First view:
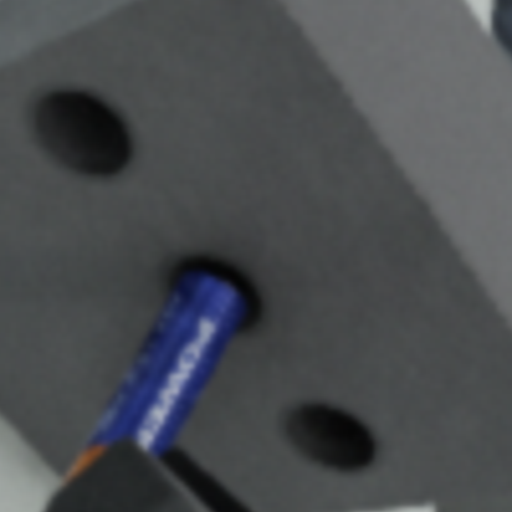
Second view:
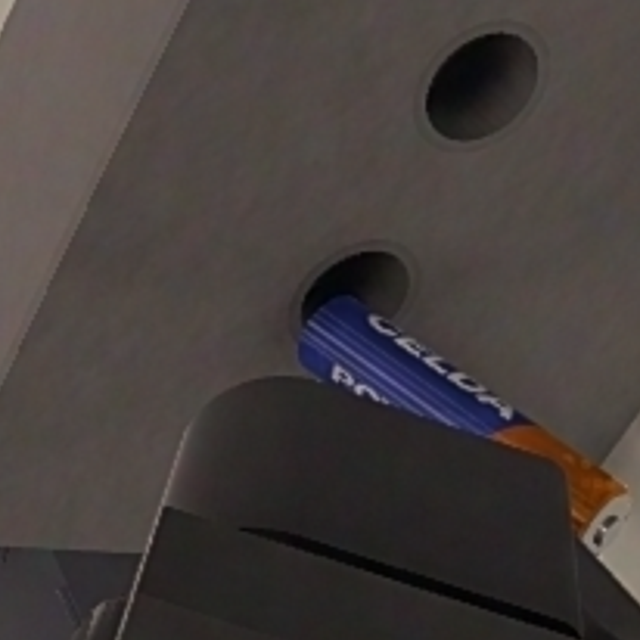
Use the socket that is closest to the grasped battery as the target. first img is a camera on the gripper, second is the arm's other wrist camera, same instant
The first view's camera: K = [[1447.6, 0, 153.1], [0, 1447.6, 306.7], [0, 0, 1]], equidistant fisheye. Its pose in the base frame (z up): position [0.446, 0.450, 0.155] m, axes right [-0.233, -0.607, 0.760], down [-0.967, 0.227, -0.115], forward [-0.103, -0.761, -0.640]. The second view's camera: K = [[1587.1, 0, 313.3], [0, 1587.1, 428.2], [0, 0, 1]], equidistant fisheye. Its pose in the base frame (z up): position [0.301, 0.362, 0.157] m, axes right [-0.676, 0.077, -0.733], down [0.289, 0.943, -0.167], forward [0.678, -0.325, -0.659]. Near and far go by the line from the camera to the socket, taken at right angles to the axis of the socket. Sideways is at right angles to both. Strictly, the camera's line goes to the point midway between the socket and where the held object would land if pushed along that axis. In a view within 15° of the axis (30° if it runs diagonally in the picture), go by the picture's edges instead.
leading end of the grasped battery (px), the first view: (216, 287)
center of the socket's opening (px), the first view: (214, 295)
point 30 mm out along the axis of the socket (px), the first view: (128, 450)
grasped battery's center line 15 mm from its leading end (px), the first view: (166, 378)
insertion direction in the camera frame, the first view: [0.40, -0.69, 0.60]
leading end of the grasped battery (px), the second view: (324, 329)
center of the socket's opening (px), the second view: (355, 299)
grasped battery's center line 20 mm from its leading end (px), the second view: (446, 415)
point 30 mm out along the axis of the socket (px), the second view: (470, 466)
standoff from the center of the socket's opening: 3.1 mm
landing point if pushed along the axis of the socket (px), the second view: (314, 314)
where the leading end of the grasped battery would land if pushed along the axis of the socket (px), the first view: (225, 273)

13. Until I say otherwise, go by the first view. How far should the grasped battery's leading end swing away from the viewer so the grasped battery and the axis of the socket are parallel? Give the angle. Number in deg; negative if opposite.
19.3

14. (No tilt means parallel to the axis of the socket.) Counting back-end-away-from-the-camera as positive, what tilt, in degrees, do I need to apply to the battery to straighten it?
-19.3 degrees

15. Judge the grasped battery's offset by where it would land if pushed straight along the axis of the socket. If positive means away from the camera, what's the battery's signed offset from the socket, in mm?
-5.5 mm

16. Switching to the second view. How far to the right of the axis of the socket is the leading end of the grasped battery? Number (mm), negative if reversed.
-5.2

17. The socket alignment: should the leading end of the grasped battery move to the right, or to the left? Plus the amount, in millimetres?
5.2 mm right
